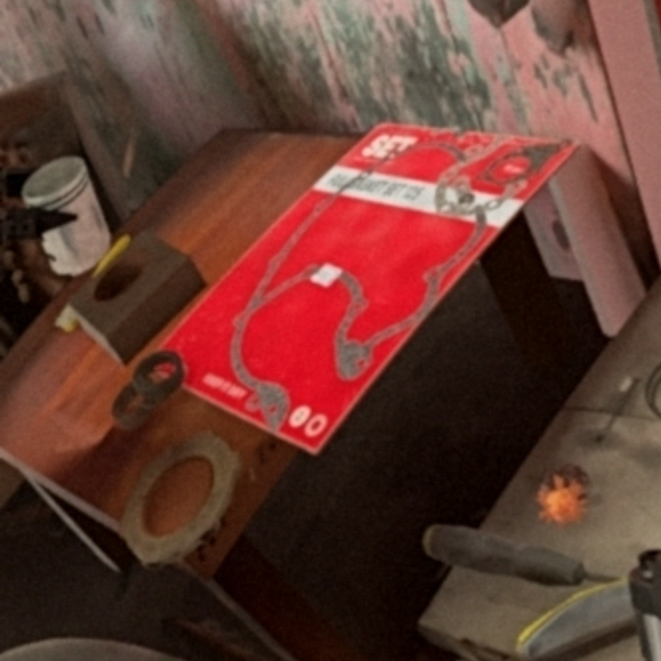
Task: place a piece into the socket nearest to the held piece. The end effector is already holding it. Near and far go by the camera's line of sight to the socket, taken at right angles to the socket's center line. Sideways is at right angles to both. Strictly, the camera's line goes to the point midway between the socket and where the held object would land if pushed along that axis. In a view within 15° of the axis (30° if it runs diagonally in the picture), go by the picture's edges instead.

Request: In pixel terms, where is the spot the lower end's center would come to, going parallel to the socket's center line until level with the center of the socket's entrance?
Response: [101, 284]
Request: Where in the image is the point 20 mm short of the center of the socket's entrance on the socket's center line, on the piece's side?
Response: [107, 257]
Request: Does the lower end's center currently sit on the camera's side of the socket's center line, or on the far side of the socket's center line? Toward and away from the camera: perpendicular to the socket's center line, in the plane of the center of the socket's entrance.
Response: Far side
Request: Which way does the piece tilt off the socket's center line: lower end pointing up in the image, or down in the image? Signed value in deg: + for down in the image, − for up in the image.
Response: +9
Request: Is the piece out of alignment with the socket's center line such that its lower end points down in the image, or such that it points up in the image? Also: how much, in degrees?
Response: 9° down
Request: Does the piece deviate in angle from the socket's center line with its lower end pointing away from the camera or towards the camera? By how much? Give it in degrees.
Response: 8° away
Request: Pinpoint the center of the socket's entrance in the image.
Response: [119, 276]
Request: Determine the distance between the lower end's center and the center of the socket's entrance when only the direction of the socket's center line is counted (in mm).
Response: 32.1
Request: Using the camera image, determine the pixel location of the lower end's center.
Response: [81, 252]
